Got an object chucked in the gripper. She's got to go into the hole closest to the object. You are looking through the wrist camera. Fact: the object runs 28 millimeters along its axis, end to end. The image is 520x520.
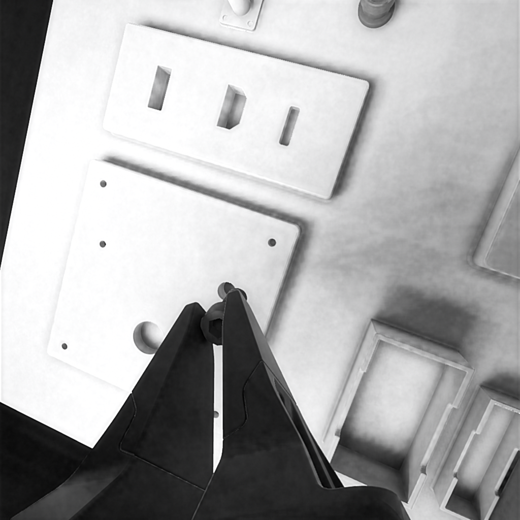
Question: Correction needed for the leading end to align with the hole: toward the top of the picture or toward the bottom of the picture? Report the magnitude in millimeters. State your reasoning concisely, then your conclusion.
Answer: Leading end at (237, 297), hole at (226, 291)
Gap along the axis ≈ 22.4 mm
Pushed straight in, it lands at (250, 287)
Its miss has a component of 4.9 px toward the top of the picture
Scale that way ≈ 2.1 px/mm
Offset = 4.9 / 2.1 = 2.3 mm
=> 2.3 mm down

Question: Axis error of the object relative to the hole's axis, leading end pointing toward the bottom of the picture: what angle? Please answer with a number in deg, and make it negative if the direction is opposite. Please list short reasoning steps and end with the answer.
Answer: Leading end at (237, 297)
20 mm back along its center line: (225, 317)
If it were straight, that would be at (221, 308)
The difference has a component of 9.4 px toward the bottom of the picture
At about 2.81 px/mm, that's 9.4 / 2.81 = 3.3 mm
Its rear end leans asin(3.3 / 20) = 9° that way, so its leading end points toward the top of the picture
=> -9

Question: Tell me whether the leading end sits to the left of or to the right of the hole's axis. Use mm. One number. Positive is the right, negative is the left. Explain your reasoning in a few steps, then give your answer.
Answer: Leading end at (237, 297), hole at (226, 291)
Gap along the axis ≈ 22.4 mm
Pushed straight in, it lands at (250, 287)
Its miss has a component of 24.2 px to the right
Scale that way ≈ 2.05 px/mm
Offset = 24.2 / 2.05 = 11.8 mm
=> +11.8

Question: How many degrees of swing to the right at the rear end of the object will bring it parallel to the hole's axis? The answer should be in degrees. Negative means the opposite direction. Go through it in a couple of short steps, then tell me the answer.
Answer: Leading end at (237, 297)
20 mm back along its center line: (225, 317)
If it were straight, that would be at (221, 308)
The difference has a component of 3.4 px to the right
At about 2.74 px/mm, that's 3.4 / 2.74 = 1.2 mm
Its rear end leans asin(1.2 / 20) = 3° that way, so its leading end points to the left
=> -3

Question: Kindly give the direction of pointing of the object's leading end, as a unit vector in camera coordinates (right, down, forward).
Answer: [0.15, -0.26, 0.95]

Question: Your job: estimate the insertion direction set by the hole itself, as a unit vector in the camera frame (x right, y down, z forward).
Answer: [0.22, -0.10, 0.97]
